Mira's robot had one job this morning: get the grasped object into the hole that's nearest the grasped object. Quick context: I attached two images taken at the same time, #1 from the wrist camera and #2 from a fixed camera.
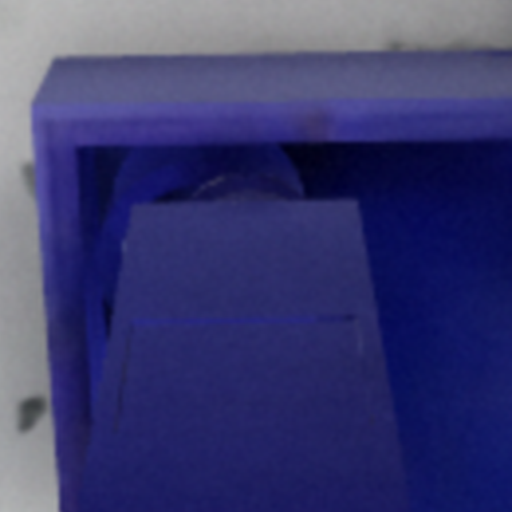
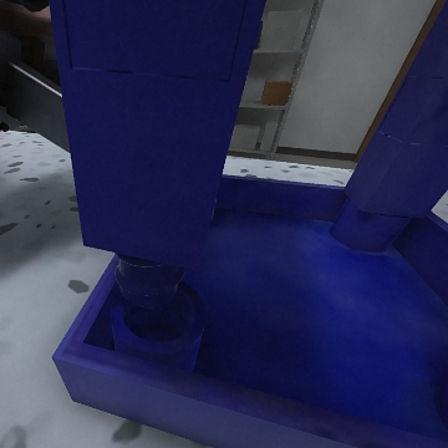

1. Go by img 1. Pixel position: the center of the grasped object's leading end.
(247, 234)
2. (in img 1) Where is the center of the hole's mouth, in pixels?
(203, 263)
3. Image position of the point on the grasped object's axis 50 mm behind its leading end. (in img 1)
(247, 386)
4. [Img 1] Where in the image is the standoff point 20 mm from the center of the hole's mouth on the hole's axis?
(198, 311)
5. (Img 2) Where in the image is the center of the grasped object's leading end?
(148, 286)
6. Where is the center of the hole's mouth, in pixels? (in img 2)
(158, 308)
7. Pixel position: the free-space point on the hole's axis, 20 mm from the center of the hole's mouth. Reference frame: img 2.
(160, 264)
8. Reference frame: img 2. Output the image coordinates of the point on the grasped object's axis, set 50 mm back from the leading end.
(160, 138)
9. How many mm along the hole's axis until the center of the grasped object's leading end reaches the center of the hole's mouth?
2.4 mm
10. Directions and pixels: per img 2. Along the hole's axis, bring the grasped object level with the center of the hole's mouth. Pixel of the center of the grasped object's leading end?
(148, 290)
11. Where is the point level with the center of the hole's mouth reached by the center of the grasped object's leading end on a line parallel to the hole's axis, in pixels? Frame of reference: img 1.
(247, 229)
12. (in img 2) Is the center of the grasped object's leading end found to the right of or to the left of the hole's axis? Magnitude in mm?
Left, 3.6 mm
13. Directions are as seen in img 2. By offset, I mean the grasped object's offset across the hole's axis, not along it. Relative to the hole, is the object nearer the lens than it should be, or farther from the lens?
Farther
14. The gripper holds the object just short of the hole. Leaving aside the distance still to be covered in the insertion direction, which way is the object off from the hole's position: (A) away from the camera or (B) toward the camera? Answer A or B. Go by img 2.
A
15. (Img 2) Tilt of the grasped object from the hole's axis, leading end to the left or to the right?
Left
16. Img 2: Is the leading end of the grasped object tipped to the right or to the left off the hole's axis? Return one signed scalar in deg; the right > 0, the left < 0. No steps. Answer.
-2.9
